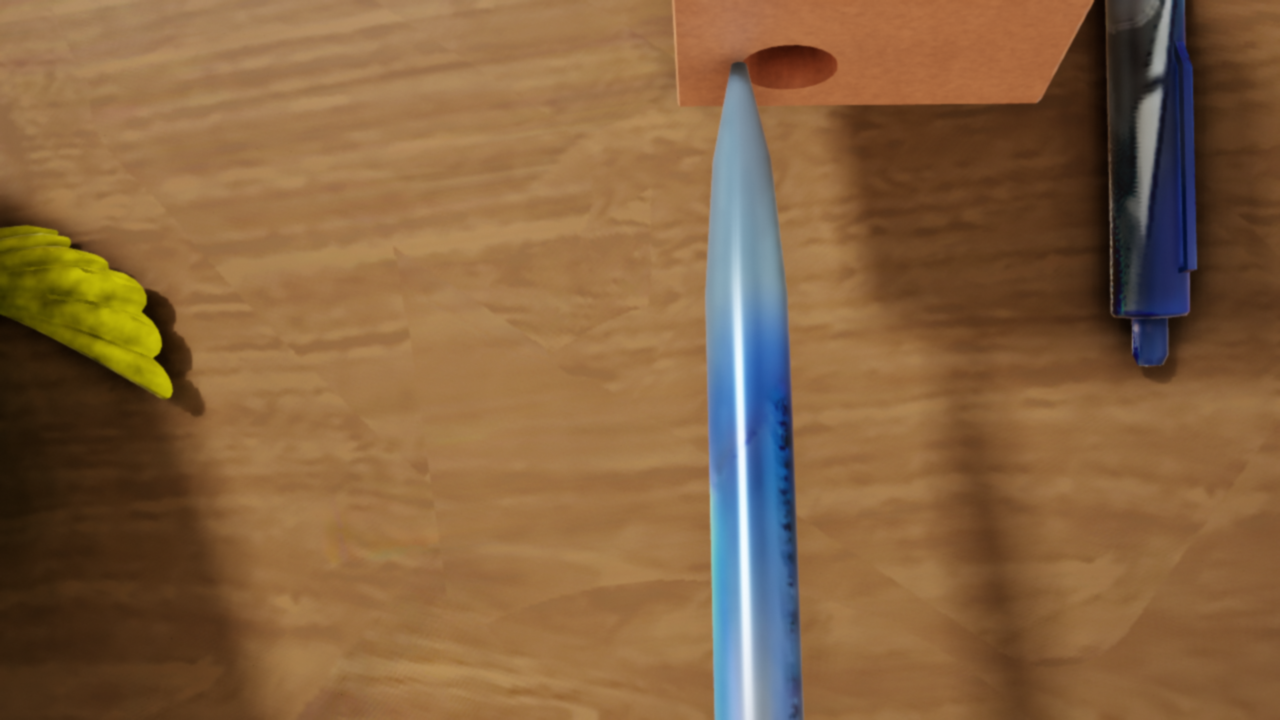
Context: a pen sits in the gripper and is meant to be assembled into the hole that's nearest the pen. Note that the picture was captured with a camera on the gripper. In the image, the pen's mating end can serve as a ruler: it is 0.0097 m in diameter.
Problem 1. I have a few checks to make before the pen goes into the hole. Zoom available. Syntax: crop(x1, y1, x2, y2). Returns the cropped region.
crop(580, 0, 970, 390)
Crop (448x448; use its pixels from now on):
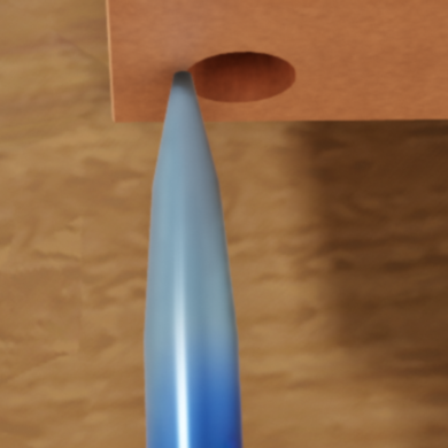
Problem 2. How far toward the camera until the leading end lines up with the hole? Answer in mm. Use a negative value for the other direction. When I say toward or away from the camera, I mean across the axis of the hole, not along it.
-2
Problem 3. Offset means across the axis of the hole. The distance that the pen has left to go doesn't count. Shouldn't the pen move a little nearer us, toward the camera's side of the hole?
No
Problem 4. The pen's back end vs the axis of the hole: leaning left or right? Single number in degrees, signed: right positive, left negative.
1
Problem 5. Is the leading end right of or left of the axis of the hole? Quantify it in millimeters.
Left, 6 mm
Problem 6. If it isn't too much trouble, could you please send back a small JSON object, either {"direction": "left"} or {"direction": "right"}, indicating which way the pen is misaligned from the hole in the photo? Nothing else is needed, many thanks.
{"direction": "left"}
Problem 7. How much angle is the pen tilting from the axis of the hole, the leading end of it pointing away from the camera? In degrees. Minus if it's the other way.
1
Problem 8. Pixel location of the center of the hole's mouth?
(239, 78)
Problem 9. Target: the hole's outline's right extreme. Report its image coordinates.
(296, 76)
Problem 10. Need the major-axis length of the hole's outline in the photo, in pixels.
113 px
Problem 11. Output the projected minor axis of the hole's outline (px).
51 px
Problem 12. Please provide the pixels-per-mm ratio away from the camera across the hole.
4.2
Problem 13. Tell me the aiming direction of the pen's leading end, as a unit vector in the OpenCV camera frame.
[-0.01, -0.97, 0.26]
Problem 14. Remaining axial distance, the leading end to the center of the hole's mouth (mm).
0 mm
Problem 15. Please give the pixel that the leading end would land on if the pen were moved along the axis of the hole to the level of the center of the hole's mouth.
(182, 71)
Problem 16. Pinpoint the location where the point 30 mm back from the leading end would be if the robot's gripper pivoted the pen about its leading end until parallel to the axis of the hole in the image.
(183, 341)
